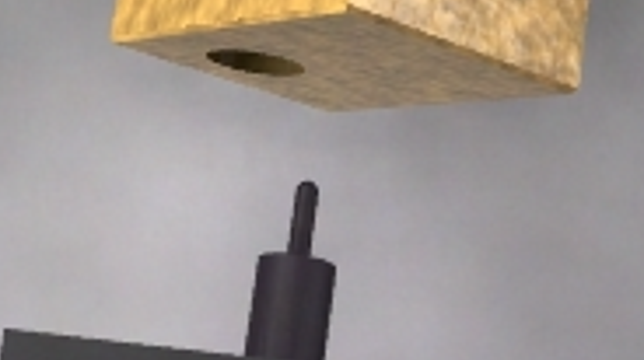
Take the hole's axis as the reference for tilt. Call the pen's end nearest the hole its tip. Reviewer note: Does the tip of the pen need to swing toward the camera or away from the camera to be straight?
The tip needs to swing 7° toward the camera.
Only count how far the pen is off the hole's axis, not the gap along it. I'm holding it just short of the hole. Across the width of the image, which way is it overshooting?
To the right.
